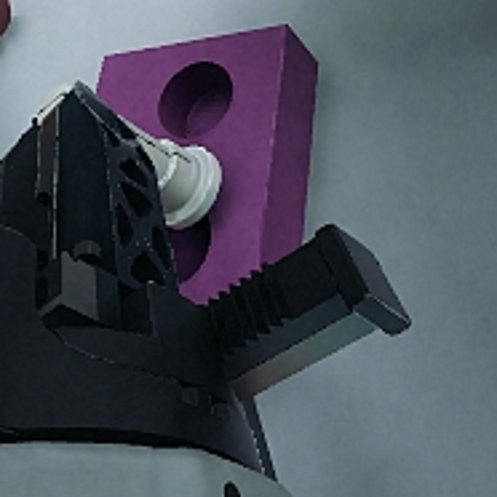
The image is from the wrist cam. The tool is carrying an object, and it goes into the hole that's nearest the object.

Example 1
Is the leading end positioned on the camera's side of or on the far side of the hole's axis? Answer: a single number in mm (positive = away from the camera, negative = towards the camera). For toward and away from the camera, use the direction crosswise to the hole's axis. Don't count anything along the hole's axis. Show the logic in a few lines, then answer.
Leading end at (191, 190), hole at (169, 238)
Gap along the axis ≈ 3.0 mm
Pushed straight in, it lands at (195, 193)
Its miss has a component of 3.9 px towards the camera
Scale that way ≈ 2.53 px/mm
Offset = 3.9 / 2.53 = 1.5 mm
So: -1.5
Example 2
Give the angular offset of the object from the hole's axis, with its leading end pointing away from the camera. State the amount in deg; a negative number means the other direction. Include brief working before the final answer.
If it were straight, the object would be seen about 36° from end-on
It's seen about 52° from end-on
Its tail end leans 52 - 36 = 16° away from the camera, so its leading end points towards the camera
So: -16
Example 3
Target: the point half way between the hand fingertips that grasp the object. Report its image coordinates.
(64, 105)
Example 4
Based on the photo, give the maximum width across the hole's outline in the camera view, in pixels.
95 px
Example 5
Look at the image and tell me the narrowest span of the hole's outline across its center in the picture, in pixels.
78 px
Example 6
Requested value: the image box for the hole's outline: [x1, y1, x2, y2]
[131, 193, 210, 286]
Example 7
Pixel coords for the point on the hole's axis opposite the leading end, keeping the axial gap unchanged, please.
(163, 235)
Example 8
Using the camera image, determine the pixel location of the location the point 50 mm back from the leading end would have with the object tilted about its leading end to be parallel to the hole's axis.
(95, 132)
